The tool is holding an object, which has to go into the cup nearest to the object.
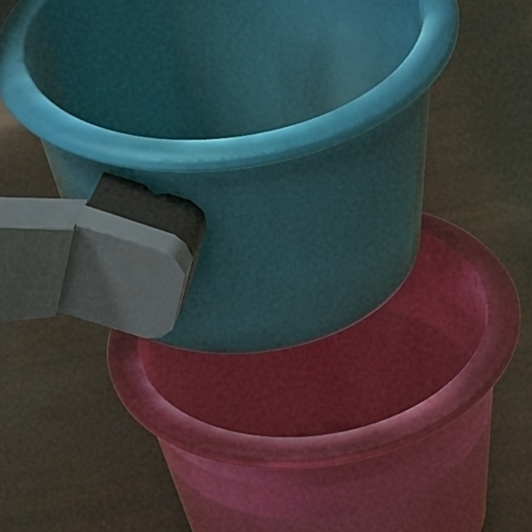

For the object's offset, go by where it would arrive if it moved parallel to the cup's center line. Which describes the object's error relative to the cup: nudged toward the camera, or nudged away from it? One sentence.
It's nudged away from the camera.

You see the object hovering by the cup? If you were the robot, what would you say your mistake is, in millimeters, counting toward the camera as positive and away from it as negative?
-7.2 mm

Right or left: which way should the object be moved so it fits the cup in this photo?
right

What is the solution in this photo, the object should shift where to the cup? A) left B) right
B

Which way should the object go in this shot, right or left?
It should go right.
